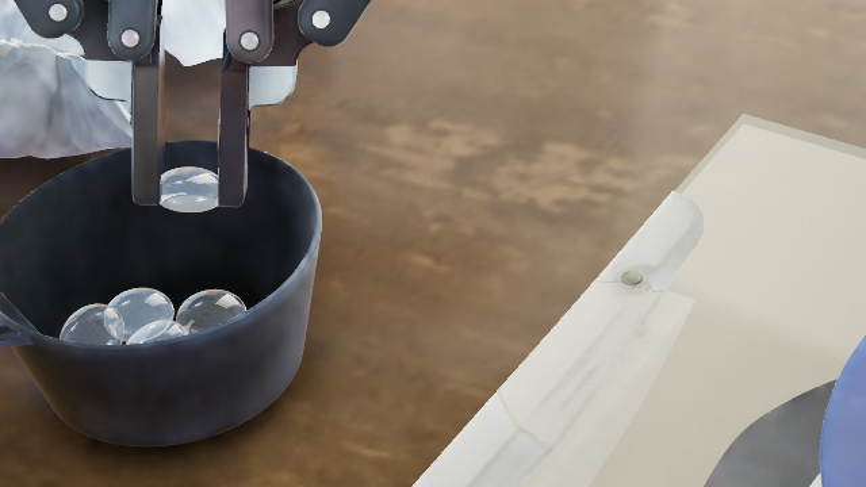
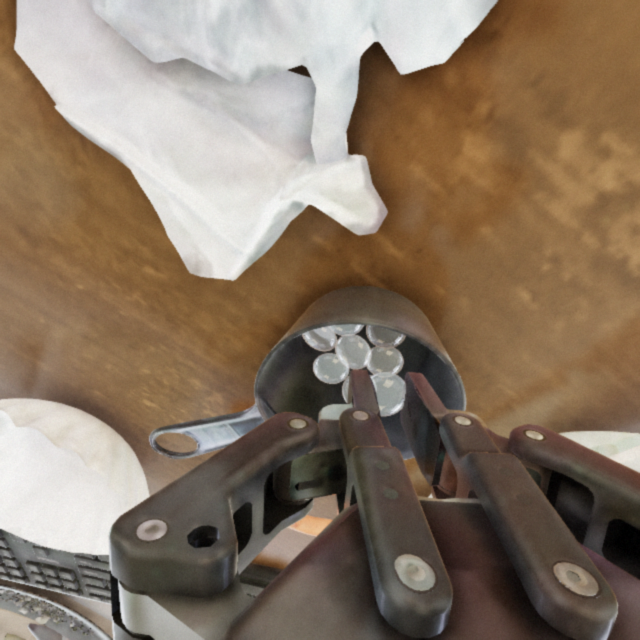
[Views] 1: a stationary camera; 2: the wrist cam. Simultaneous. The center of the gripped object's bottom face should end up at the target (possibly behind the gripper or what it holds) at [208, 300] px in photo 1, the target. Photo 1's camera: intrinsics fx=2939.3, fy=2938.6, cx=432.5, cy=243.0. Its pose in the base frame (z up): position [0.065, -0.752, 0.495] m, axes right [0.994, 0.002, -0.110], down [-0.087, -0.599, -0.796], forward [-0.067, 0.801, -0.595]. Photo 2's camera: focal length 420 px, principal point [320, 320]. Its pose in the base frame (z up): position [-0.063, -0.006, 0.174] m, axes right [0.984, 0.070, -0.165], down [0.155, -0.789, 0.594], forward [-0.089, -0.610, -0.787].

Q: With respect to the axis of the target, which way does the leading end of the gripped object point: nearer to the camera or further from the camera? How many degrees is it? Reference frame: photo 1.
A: Nearer, 14°

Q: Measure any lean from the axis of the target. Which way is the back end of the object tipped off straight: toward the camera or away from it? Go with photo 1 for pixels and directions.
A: The back end is tipped away from the camera.
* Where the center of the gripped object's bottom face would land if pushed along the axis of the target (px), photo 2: [386, 339]
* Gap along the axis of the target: 33 mm
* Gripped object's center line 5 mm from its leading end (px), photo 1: [189, 185]
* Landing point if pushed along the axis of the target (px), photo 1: [208, 301]
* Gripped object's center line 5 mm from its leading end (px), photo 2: [384, 396]
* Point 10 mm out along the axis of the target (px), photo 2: [384, 352]
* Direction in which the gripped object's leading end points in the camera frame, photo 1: [-0.04, 0.93, 0.36]
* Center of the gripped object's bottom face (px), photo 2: [382, 389]
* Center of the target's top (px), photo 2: [385, 338]

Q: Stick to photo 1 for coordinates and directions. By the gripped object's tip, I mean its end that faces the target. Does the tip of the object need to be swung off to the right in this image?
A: Yes.

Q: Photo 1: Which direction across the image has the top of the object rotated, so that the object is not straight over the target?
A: Right
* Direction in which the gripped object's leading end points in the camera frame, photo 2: [0.00, -0.37, 0.93]
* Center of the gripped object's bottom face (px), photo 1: [189, 203]
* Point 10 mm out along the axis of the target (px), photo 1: [202, 271]
